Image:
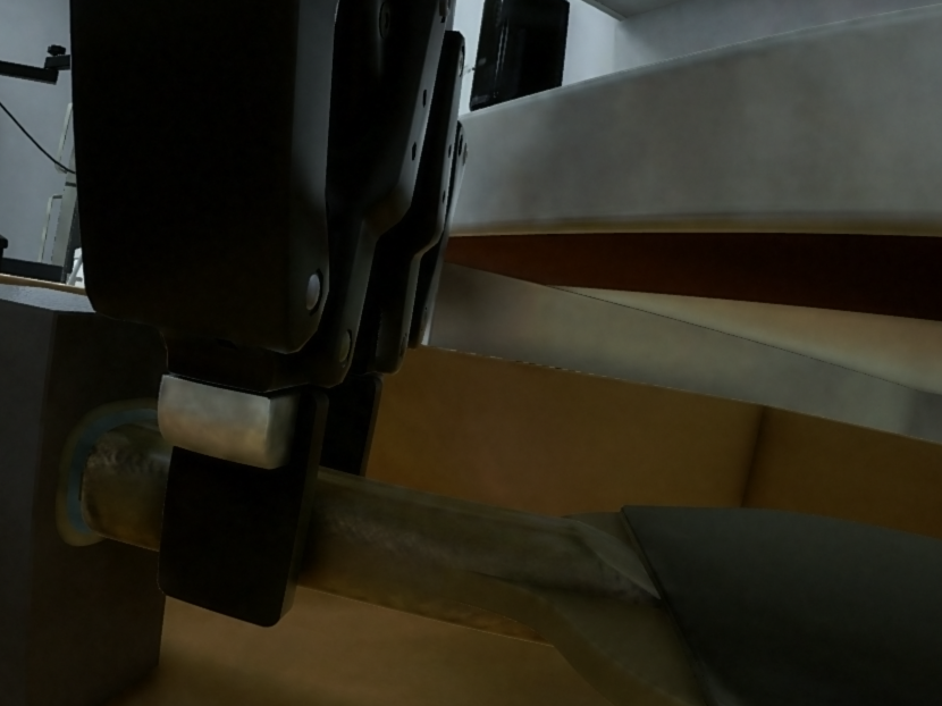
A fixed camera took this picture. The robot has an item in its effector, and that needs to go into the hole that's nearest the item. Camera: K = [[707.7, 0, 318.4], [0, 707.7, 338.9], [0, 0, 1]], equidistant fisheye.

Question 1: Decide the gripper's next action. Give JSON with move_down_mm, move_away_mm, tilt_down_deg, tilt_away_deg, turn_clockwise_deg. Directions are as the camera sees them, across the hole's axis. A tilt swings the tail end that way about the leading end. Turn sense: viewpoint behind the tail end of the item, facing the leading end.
{"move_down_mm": -0.3, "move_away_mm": 0.1, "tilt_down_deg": 1, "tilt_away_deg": 0, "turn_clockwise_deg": 0}
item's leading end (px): (125, 471)
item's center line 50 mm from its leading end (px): (365, 537)
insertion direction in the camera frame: [-0.93, -0.18, 0.31]
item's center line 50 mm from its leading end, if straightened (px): (364, 540)
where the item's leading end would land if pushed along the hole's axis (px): (121, 470)
